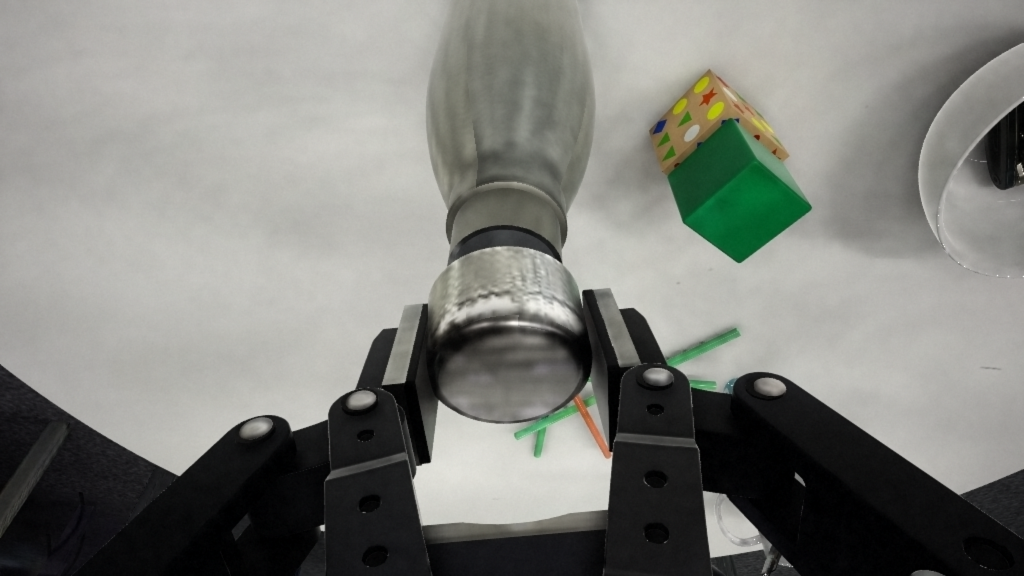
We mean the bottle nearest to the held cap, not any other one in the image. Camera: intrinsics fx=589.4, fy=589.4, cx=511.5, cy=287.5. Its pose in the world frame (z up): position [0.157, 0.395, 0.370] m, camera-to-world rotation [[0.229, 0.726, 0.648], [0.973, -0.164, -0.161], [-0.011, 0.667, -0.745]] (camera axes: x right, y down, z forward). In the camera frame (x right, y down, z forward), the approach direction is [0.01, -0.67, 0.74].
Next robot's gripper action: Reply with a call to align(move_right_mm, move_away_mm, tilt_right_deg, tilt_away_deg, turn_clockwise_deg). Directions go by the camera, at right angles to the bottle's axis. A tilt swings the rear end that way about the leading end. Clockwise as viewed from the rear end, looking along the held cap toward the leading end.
align(0.1, 0.0, -4, 0, 0)
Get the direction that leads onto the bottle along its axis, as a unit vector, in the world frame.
[0.00, 0.00, -1.00]
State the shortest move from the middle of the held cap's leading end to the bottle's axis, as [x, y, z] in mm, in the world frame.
[0.0, 0.1, 0.0]
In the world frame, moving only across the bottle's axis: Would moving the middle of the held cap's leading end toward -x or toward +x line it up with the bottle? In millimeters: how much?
0 mm
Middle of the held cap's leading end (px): [504, 301]
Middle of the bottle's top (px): [505, 272]
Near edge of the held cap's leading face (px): [505, 242]
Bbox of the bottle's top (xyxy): [447, 225, 562, 313]
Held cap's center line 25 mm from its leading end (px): [509, 376]
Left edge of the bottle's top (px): [446, 270]
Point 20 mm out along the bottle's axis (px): [503, 324]
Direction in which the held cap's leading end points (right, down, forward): [-0.06, -0.67, 0.74]
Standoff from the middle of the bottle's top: 12 mm
